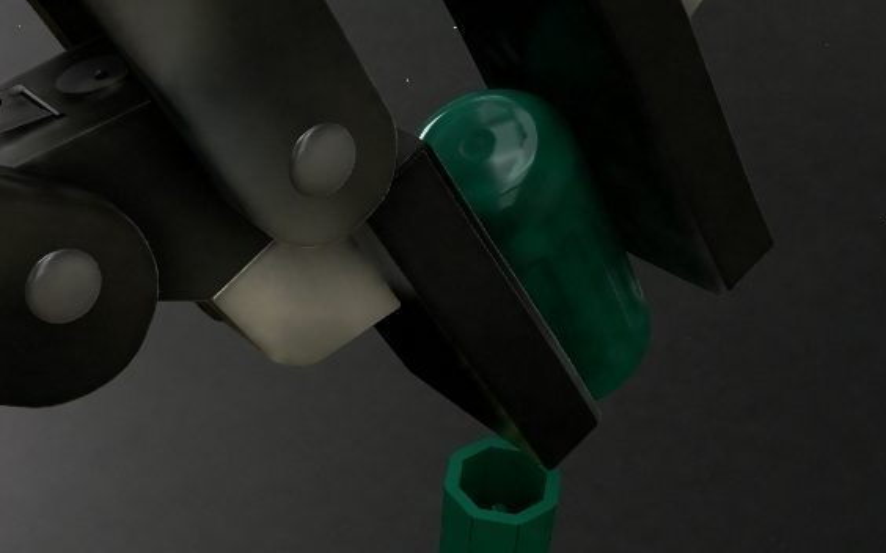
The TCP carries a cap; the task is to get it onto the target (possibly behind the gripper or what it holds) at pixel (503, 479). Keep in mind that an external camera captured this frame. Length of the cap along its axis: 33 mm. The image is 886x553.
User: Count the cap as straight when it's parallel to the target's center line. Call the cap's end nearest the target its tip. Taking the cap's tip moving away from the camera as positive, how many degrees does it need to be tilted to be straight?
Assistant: -22°
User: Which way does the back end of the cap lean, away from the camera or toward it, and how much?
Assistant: Toward the camera, 22 degrees.
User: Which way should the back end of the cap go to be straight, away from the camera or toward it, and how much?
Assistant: Away from the camera, 22 degrees.
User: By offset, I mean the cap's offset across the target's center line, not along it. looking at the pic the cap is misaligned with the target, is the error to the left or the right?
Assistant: to the right
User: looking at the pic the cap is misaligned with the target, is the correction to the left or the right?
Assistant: to the left
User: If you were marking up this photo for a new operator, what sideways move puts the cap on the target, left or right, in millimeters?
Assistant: Left, 4.1 mm
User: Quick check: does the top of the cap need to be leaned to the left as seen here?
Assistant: No.
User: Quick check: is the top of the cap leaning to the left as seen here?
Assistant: Yes.
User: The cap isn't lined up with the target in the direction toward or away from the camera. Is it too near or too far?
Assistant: Too far
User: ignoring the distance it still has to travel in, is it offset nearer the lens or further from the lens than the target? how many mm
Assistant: further from the lens, 4.4 mm
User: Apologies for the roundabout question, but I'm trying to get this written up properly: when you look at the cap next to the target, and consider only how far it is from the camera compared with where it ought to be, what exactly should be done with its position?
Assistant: Move it closer to the camera
